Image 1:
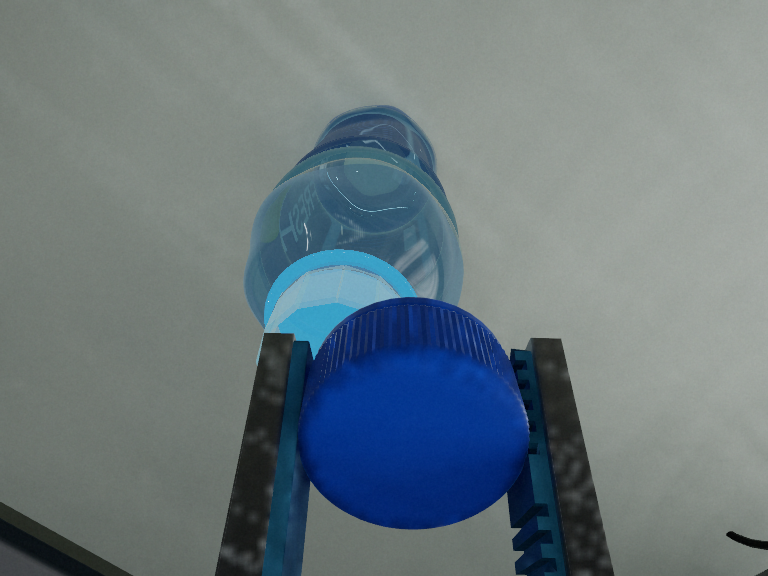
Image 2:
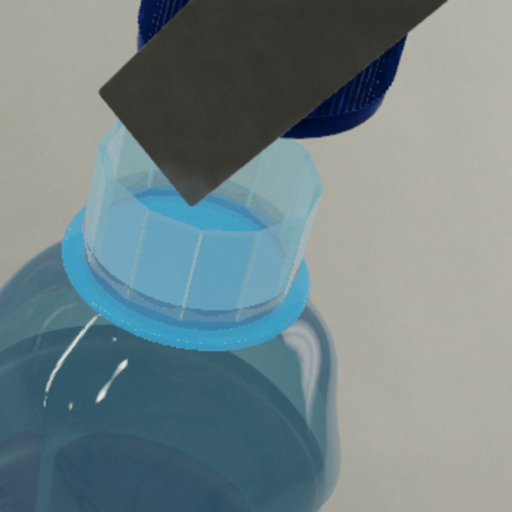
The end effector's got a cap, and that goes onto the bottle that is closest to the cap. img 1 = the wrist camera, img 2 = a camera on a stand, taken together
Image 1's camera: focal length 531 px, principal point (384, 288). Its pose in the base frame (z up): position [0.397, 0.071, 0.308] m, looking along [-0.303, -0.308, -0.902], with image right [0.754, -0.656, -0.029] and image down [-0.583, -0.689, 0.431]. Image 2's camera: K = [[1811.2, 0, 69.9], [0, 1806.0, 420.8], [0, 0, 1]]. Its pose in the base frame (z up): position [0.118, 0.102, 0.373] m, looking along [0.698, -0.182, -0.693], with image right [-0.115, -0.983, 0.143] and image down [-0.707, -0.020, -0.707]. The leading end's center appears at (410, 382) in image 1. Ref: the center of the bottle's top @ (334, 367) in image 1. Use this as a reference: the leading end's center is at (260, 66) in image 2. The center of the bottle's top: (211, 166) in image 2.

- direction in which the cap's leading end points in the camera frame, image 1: [0.02, -0.44, 0.90]
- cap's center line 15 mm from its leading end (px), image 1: (412, 431)
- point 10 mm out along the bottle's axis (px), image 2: (223, 113)
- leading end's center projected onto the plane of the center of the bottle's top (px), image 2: (248, 114)
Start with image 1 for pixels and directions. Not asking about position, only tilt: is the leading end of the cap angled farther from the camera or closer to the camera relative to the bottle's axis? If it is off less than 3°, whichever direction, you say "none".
none
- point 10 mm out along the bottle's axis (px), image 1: (329, 394)
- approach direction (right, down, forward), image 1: [0.03, -0.43, 0.90]
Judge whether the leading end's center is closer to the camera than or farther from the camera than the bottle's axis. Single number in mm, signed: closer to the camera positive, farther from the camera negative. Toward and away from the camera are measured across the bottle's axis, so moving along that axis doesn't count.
+4
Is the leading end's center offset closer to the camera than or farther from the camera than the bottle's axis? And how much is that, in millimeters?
4 mm closer
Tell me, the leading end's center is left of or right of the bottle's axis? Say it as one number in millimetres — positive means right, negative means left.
+17
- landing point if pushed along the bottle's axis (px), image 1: (409, 357)
